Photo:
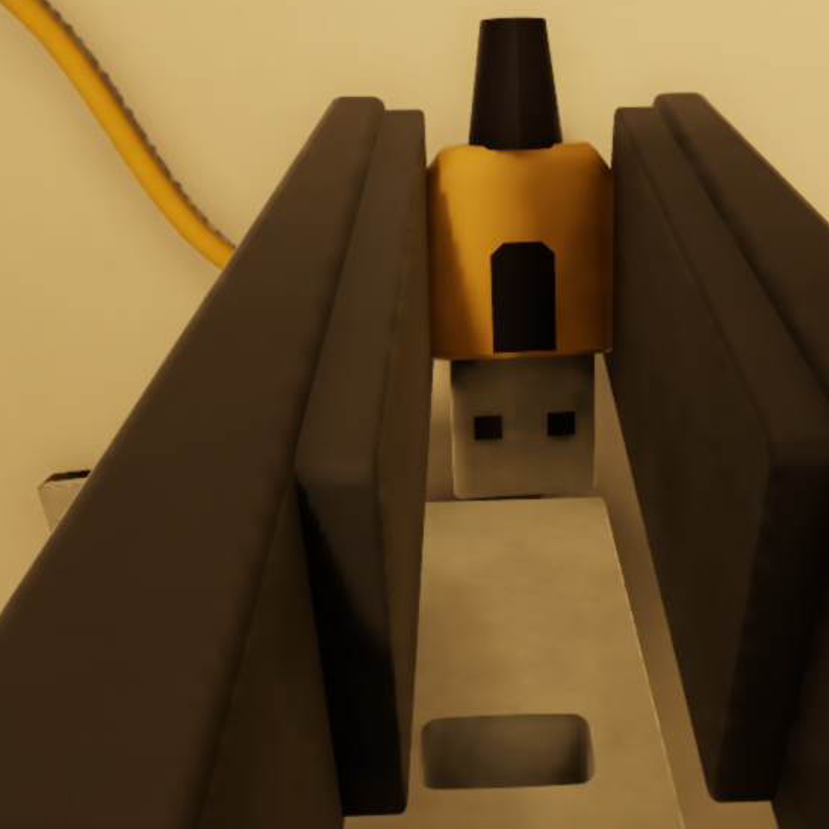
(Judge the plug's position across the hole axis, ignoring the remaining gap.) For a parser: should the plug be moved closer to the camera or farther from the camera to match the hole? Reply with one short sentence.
It should be moved farther from the camera.
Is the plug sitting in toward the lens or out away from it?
in
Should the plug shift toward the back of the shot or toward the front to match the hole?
Toward the back
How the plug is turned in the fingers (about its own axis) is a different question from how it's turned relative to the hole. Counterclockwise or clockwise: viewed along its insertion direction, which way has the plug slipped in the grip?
It has slipped counterclockwise in the grip.
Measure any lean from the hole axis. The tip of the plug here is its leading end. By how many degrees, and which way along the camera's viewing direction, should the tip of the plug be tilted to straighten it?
6° away from the camera
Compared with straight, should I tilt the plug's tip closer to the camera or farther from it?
Farther from the camera.
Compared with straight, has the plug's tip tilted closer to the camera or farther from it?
Closer to the camera.
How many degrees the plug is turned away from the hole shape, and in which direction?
3° counterclockwise
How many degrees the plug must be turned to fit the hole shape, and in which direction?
3° clockwise
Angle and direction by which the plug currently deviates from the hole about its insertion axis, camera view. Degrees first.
3° counterclockwise
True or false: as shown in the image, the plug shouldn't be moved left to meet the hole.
False
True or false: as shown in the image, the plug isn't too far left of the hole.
True
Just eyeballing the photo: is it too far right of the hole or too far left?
It's too far right.
